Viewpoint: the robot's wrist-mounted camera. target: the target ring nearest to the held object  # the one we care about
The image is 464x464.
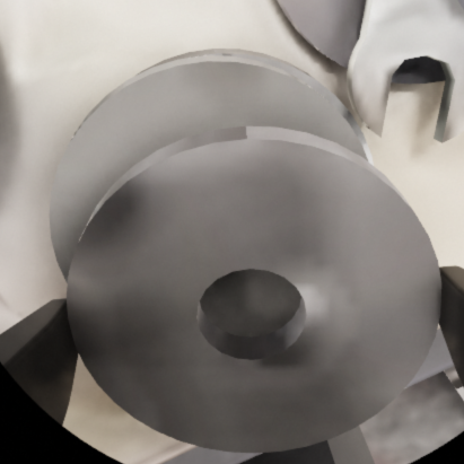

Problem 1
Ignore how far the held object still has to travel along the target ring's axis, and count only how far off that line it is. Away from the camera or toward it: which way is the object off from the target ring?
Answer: away
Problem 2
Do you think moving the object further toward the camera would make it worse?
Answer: No
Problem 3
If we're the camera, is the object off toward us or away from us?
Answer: away from us
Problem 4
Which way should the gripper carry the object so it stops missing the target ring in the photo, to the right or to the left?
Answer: It should carry it to the left.
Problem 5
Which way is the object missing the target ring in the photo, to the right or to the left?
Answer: It's missing it to the right.
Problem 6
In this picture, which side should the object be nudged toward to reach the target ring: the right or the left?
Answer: It should be nudged toward the left.
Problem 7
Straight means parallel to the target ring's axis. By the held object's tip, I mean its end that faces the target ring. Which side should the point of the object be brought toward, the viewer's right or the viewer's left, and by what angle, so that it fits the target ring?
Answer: The viewer's left, 5.6°
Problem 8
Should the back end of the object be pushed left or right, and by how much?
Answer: Right, 5.6°
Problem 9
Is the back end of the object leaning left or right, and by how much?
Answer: Left, 5.6°
